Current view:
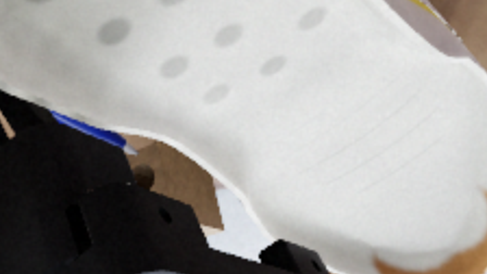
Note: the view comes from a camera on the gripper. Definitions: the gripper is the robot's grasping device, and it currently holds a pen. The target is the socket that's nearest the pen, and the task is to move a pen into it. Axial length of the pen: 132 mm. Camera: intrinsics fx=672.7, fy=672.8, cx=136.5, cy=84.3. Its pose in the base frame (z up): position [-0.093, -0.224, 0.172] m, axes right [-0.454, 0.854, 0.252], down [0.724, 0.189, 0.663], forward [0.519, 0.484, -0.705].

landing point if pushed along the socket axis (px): (140, 154)
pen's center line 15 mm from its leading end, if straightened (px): (111, 143)
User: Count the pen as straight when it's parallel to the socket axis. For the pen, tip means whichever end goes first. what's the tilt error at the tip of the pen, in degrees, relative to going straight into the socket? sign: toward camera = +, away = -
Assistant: +14°
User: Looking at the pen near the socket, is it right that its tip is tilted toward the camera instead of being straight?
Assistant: Yes
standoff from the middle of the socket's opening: 2 mm
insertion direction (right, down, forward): [0.54, 0.28, 0.79]
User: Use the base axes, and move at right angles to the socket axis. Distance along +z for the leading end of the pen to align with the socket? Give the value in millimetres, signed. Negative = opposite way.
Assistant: 7
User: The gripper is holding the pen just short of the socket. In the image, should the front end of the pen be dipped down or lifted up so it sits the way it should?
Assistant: up
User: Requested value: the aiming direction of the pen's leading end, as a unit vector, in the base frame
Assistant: [0.33, 0.95, 0.02]
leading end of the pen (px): (137, 153)
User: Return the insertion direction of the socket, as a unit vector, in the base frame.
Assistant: [0.37, 0.90, -0.24]
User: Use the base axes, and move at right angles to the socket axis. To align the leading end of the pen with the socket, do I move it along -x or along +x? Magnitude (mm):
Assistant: 4 mm +x
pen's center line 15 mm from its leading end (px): (105, 135)
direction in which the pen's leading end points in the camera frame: [0.67, 0.43, 0.61]
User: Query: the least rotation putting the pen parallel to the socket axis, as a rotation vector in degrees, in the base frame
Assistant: [-14, 5, -3]
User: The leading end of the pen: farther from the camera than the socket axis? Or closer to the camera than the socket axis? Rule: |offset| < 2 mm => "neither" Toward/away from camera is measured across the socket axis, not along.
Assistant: farther
